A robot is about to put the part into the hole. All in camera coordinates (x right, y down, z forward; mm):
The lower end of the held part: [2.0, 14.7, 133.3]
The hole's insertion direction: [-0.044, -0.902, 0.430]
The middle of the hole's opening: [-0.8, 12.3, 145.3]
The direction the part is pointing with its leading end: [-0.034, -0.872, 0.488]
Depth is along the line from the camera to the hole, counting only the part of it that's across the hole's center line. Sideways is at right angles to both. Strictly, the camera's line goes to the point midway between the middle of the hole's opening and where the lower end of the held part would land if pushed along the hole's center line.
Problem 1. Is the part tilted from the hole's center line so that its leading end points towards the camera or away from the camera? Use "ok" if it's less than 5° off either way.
ok

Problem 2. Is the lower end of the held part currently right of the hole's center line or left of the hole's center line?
Right

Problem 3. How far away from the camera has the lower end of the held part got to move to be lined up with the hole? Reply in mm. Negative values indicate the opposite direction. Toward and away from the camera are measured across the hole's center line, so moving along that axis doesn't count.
+10

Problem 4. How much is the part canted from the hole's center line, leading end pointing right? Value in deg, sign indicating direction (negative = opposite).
0
